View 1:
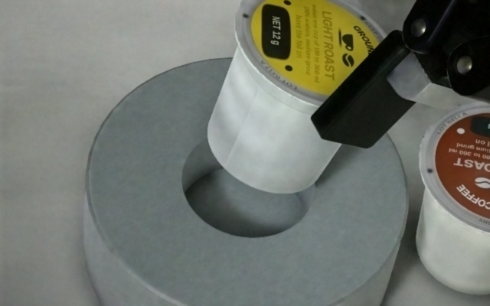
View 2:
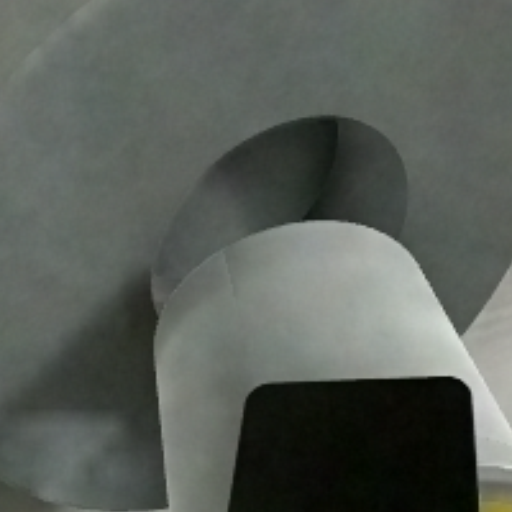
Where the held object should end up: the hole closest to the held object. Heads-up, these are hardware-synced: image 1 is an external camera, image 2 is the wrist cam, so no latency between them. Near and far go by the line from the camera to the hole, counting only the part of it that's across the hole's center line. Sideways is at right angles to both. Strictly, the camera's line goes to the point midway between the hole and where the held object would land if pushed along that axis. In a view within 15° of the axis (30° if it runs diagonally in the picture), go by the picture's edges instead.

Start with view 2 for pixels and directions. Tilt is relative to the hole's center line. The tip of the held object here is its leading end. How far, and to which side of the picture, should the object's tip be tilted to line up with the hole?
16° to the left
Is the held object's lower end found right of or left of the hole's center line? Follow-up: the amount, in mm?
left, 6.4 mm
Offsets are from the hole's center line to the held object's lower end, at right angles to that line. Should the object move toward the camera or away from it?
toward
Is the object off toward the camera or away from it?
away
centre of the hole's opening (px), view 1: (248, 181)
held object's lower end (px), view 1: (264, 148)
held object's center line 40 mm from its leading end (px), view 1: (312, 56)
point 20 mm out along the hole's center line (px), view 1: (255, 142)
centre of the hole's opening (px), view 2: (288, 242)
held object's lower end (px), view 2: (292, 320)
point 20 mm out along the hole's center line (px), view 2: (362, 326)
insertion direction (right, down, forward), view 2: [-0.57, -0.49, 0.65]
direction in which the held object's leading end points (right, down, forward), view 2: [-0.33, -0.61, 0.72]
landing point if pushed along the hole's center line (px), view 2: (258, 278)
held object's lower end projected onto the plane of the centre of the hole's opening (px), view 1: (260, 168)
